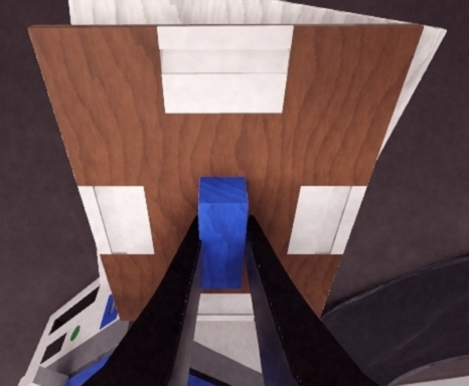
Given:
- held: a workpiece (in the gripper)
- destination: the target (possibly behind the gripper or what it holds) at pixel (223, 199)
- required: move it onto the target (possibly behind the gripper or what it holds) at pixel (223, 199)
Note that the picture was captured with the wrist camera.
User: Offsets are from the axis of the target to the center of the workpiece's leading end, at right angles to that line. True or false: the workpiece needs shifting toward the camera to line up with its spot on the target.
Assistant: True
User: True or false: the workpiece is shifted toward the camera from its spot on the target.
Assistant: False
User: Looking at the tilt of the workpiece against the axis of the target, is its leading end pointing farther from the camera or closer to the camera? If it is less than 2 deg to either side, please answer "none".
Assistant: none
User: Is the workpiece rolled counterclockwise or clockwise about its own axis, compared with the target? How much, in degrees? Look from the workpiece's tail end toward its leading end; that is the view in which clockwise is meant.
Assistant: counterclockwise, 8.5 deg
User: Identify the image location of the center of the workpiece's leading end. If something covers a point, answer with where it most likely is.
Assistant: [221, 216]
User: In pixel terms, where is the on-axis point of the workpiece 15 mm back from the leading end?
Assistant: [221, 243]
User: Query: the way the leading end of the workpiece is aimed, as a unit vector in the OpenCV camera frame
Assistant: [0.00, -0.60, 0.80]
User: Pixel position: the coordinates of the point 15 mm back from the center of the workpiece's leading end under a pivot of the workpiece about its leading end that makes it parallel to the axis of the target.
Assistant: [222, 243]
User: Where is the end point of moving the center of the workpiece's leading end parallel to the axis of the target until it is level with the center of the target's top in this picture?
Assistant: [220, 211]
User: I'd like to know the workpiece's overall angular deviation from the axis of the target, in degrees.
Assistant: 1.1 deg
